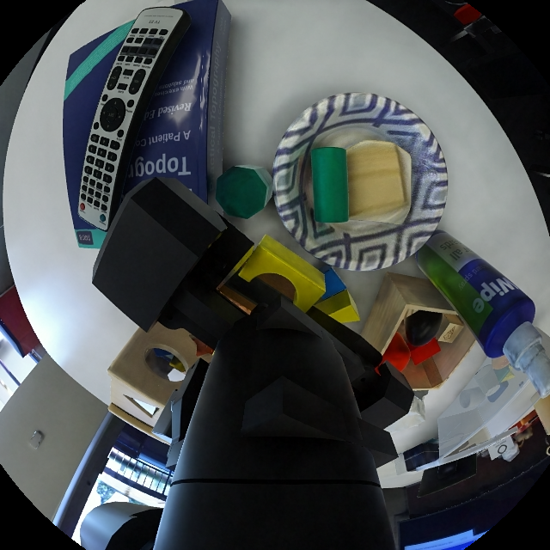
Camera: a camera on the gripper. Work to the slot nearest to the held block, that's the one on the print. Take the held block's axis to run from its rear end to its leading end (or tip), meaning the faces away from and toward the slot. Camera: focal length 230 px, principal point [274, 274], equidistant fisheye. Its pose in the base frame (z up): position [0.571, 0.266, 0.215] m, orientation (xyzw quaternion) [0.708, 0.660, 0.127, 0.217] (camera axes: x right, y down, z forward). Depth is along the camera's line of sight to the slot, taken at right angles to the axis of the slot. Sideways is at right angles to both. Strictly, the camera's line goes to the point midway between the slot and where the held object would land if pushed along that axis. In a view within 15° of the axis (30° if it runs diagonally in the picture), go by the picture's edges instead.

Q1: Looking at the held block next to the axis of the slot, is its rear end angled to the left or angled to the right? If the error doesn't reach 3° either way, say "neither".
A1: neither

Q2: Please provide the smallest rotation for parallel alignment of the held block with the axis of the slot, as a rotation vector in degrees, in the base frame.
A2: [0, 0, -1]

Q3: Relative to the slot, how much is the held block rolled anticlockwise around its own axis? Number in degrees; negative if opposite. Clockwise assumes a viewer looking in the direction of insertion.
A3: -3

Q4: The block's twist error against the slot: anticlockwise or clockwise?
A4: The twist error is clockwise.

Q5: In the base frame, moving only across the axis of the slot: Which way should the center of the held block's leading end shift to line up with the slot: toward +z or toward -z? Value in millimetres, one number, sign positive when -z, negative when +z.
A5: -1

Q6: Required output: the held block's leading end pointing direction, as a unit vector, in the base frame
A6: [0.77, -0.63, -0.01]

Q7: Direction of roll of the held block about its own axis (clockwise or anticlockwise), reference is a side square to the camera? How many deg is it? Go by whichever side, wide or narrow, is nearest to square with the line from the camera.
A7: Anticlockwise, 12°

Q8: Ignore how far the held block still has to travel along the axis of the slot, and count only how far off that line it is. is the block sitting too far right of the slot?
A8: yes

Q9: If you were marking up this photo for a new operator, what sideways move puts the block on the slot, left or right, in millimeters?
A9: Left, 2 mm

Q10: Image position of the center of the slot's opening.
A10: [264, 294]

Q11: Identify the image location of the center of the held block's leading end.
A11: [273, 287]

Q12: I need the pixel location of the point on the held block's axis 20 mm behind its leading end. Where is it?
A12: [287, 270]

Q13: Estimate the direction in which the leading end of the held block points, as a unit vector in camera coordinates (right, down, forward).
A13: [-0.55, 0.70, 0.45]

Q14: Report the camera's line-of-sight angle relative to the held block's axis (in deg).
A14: 60°

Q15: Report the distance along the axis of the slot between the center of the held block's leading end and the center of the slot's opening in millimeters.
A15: 10 mm

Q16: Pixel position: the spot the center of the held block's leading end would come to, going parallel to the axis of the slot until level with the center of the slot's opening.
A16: [266, 295]

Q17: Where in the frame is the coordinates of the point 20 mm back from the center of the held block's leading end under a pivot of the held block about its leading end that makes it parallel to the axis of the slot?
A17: [288, 270]
